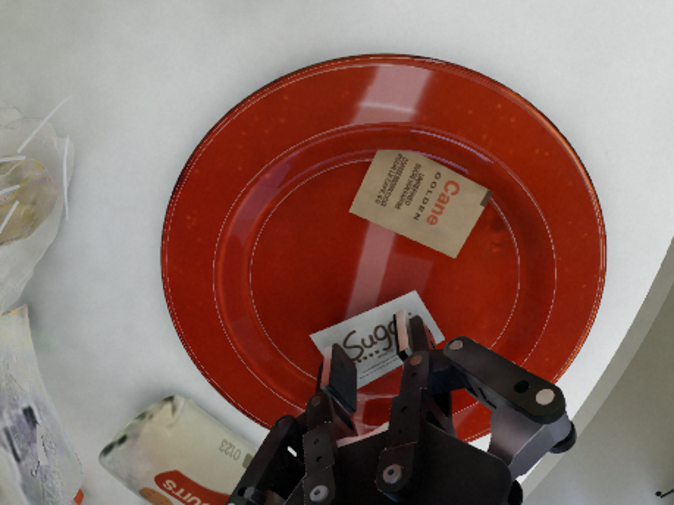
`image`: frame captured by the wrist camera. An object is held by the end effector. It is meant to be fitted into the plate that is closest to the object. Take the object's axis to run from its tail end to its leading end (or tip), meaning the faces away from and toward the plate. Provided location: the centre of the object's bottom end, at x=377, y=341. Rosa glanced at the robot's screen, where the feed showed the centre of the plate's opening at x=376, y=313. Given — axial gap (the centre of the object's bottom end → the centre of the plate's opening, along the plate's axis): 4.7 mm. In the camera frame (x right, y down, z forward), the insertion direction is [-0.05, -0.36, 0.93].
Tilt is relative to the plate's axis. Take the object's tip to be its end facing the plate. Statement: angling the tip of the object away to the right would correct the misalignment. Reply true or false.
false
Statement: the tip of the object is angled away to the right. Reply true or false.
true
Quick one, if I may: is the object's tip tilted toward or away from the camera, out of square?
Away
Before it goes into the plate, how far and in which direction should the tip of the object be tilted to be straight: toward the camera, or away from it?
8° toward the camera
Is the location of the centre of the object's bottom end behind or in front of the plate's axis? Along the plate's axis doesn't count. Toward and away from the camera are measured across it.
Behind
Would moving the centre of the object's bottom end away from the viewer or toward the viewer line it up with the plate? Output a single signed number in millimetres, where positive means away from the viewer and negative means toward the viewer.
-15
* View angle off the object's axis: 29°
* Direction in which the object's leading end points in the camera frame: [0.03, -0.23, 0.97]
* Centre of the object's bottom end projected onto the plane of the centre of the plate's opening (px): x=377, y=336
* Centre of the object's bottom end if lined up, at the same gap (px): x=377, y=318
